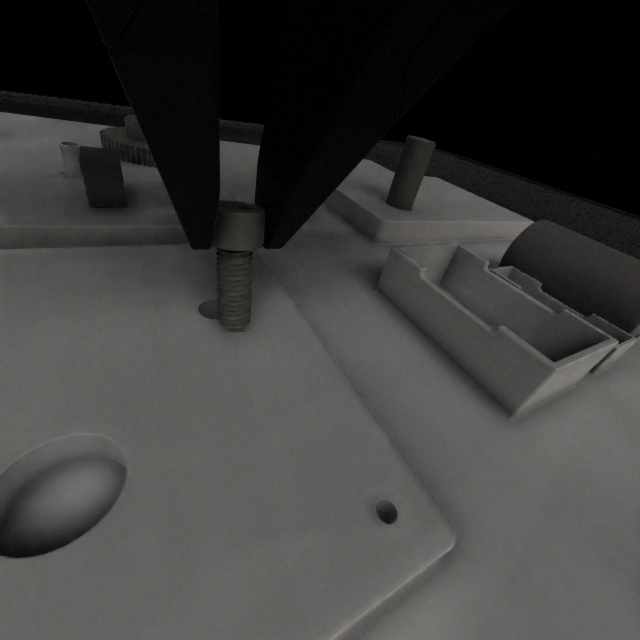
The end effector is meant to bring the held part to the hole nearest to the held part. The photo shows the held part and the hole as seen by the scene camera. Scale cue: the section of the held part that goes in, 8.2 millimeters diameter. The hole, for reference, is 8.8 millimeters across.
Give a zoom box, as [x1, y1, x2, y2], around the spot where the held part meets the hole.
[140, 210, 330, 400]
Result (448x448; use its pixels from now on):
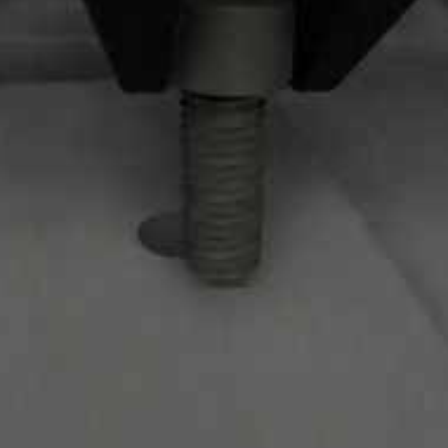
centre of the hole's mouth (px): (179, 232)
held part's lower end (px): (222, 260)
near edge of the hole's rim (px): (177, 256)
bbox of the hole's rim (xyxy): [138, 210, 218, 256]
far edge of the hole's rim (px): (180, 210)
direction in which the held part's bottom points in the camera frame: [-0.14, 0.87, 0.47]
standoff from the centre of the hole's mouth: 2.3 mm
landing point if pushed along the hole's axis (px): (221, 276)

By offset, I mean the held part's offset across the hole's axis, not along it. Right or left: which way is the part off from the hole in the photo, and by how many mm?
Right, 4.8 mm

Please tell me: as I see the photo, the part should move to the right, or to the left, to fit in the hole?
To the left

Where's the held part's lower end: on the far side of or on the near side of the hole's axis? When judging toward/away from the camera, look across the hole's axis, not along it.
near side

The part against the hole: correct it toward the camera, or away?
away

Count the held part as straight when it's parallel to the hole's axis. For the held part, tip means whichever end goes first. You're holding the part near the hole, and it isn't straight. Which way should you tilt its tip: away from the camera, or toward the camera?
away

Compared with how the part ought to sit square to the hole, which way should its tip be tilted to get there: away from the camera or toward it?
Away from the camera
